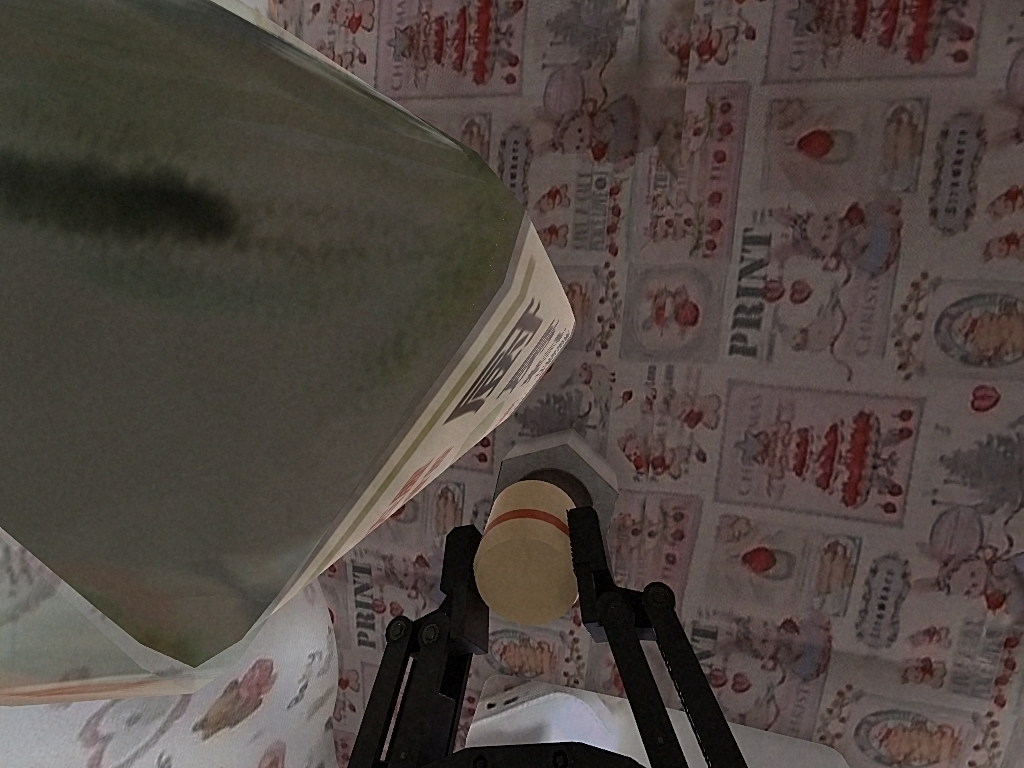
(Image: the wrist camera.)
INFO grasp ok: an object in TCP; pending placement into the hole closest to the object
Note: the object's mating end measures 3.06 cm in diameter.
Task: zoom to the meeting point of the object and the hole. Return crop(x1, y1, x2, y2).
crop(410, 400, 640, 630)
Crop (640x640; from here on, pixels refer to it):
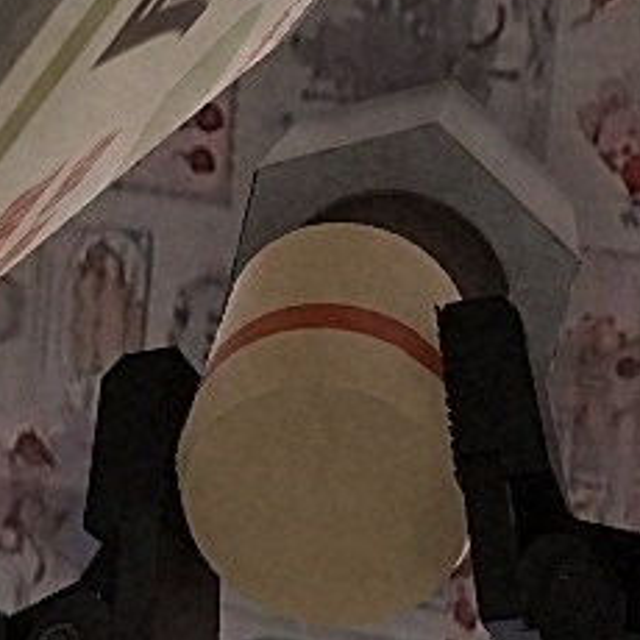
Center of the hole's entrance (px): (391, 304)
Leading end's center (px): (346, 332)
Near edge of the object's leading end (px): (383, 228)
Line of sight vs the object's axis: 32.6°
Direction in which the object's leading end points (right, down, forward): [0.13, -0.25, 0.96]
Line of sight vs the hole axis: 21.1°
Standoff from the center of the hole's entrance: 24.3 mm
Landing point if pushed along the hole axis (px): (371, 268)
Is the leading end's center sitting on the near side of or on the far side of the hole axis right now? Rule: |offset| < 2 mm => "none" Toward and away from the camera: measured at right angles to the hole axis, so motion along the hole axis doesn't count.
Near side
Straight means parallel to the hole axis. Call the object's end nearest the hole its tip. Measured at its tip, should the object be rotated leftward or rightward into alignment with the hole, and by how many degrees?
Rightward, 6.7°
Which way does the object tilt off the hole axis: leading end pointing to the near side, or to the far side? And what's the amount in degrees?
9.1° to the near side
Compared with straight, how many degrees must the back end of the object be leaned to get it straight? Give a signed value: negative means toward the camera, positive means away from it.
-9.1°
